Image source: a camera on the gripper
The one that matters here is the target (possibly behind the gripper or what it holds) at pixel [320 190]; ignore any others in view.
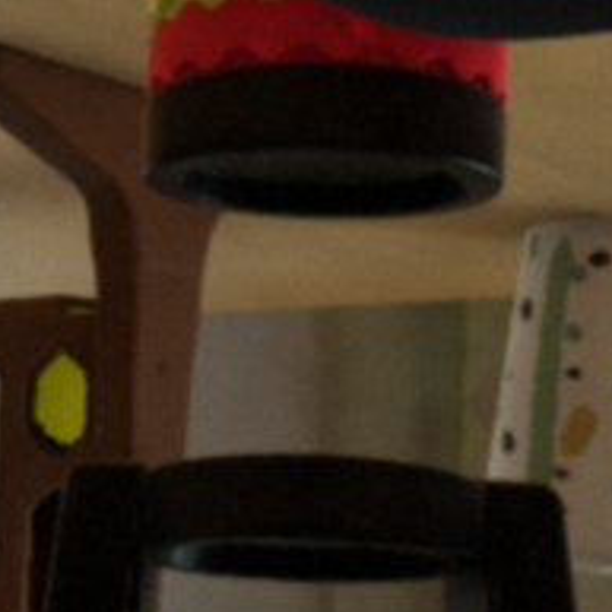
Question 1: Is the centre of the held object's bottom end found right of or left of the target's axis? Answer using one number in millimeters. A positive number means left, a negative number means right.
0
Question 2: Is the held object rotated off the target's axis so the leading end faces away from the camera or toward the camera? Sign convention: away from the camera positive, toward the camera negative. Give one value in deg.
14
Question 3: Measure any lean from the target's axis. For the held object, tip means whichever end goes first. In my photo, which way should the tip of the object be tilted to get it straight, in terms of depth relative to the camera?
Toward the camera
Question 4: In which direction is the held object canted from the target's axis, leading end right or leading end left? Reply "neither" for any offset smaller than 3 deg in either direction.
neither
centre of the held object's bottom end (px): [308, 490]
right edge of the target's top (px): [503, 194]
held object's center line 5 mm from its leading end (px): [306, 547]
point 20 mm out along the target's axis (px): [313, 413]
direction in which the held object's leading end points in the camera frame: [0.04, -0.97, 0.25]
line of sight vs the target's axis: 79 deg
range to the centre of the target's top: 10.7 cm
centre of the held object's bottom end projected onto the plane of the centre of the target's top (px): [318, 186]
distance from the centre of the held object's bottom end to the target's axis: 2 mm
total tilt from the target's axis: 14 deg
